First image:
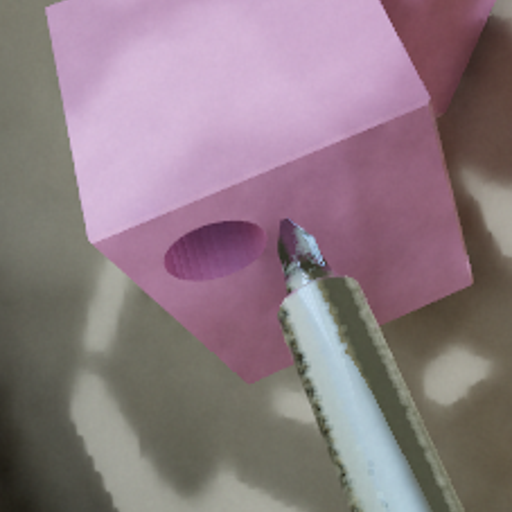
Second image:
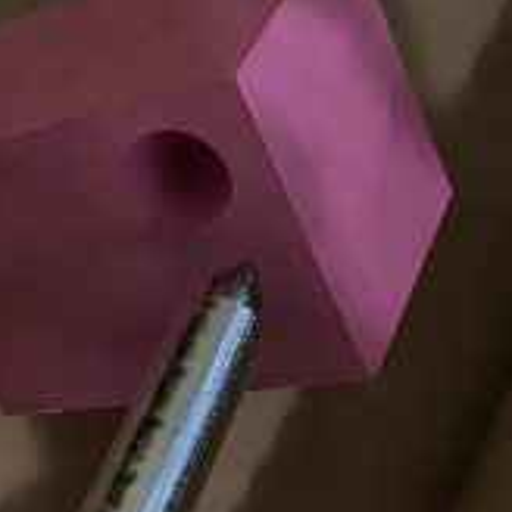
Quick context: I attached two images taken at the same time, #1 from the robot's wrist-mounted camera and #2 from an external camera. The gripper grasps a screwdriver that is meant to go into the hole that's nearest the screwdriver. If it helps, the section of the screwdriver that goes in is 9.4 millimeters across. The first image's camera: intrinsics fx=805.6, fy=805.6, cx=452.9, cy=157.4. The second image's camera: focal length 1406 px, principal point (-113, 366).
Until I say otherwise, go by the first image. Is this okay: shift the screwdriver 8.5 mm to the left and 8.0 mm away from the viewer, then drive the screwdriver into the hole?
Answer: Not yet. Swing the screwdriver's rear end 3 deg to the left, pivoting on its leading end. Then make that move, and push it straight in.
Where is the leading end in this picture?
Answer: (284, 220)
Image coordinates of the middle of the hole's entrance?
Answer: (216, 251)
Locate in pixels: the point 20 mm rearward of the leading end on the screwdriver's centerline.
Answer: (347, 370)
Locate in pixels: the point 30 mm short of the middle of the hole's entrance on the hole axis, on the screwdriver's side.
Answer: (284, 486)
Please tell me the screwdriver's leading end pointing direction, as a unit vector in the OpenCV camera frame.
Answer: [-0.44, -0.72, 0.53]
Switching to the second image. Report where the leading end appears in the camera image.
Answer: (252, 261)
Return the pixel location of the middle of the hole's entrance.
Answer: (176, 179)
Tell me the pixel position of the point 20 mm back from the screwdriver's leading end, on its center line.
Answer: (195, 384)
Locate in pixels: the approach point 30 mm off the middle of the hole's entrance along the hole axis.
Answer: (69, 346)
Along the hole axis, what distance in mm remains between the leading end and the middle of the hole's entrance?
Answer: 3.9 mm
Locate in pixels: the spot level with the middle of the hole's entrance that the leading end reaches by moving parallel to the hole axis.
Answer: (263, 241)
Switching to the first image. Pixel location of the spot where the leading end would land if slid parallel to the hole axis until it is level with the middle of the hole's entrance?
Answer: (275, 194)
